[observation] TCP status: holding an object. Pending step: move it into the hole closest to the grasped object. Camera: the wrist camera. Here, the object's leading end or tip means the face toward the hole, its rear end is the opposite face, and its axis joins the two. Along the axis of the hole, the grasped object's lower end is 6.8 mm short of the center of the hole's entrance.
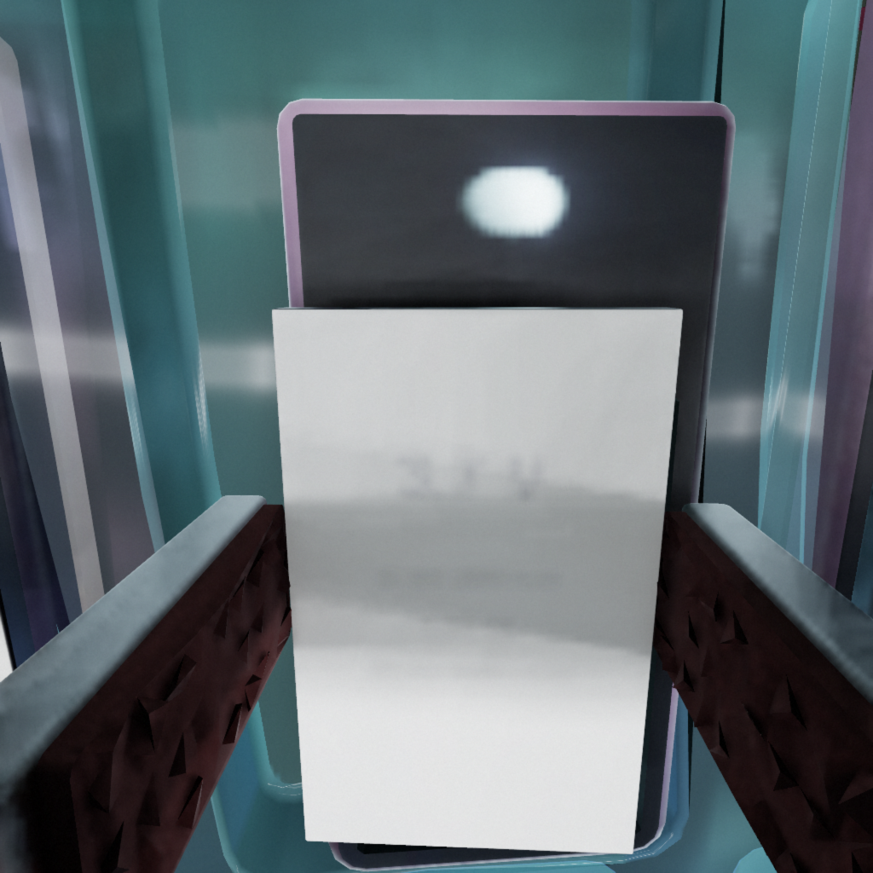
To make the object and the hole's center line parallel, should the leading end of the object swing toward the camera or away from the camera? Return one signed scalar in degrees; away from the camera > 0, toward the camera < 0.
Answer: -2
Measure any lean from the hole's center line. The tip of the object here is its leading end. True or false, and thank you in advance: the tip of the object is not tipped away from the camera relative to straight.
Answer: False
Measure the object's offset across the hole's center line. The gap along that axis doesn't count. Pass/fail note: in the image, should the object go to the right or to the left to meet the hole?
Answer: To the right
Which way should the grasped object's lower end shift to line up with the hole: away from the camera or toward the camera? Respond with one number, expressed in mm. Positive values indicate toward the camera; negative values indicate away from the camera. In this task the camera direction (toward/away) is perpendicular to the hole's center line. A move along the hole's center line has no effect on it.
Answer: -13
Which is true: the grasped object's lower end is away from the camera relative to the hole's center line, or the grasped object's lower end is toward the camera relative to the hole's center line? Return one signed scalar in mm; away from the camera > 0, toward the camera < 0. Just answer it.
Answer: -13
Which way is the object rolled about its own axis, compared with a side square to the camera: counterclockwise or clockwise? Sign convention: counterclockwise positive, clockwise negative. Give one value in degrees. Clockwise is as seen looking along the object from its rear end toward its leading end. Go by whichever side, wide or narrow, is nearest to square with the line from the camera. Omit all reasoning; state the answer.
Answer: -1
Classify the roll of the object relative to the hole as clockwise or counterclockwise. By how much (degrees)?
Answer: 0 degrees
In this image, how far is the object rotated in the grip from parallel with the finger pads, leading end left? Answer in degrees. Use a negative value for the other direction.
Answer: 0
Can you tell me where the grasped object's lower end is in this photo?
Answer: (470,590)
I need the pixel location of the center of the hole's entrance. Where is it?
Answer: (505,643)
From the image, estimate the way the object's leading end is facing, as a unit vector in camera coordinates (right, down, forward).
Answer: [0.05, -0.24, 0.97]
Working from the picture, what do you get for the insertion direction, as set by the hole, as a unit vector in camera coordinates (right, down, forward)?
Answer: [-0.07, -0.25, 0.97]
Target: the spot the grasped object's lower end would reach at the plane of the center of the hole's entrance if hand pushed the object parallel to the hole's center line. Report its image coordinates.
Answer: (463,564)
